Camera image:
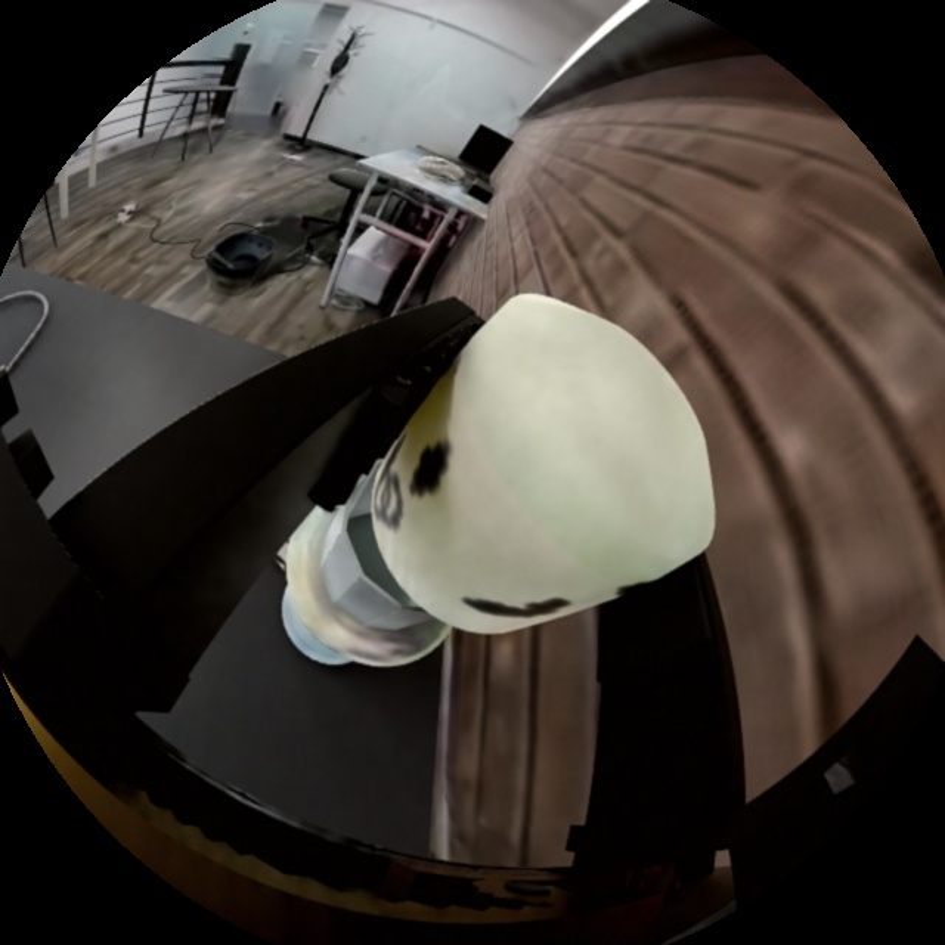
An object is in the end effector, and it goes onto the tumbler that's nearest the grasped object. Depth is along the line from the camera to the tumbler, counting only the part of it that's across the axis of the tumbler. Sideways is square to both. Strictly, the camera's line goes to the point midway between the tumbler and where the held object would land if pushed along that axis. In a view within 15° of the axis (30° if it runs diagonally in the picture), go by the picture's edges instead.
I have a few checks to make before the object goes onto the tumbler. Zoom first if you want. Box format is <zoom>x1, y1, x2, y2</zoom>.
<zoom>280, 300, 830, 850</zoom>
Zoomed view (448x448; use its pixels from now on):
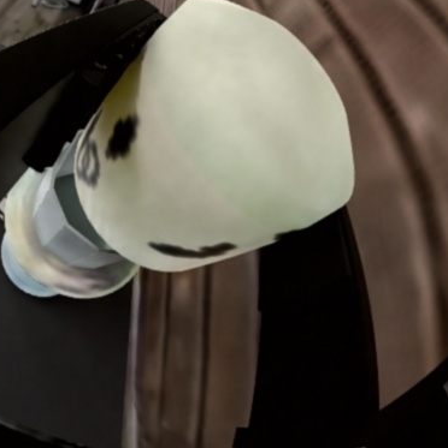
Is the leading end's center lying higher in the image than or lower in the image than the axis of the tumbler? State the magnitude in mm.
lower, 8.3 mm
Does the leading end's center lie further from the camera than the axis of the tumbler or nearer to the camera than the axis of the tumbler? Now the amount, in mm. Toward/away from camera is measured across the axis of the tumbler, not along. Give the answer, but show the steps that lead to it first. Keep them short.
Leading end at (165, 178), tumbler at (120, 185)
Gap along the axis ≈ 23.1 mm
Pushed straight on, it lands at (135, 199)
Its miss has a component of 4.1 px further from the camera
Scale that way ≈ 2.03 px/mm
Offset = 4.1 / 2.03 = 2.0 mm
Final answer: further, 2.0 mm
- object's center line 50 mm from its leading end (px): (273, 95)
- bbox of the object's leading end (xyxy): [74, 102, 233, 271]
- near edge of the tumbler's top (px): (66, 225)
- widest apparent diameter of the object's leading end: 182 px
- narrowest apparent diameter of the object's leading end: 143 px
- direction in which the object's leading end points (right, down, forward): [-0.50, 0.48, 0.72]
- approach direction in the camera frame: [-0.50, 0.47, 0.72]
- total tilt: 1°
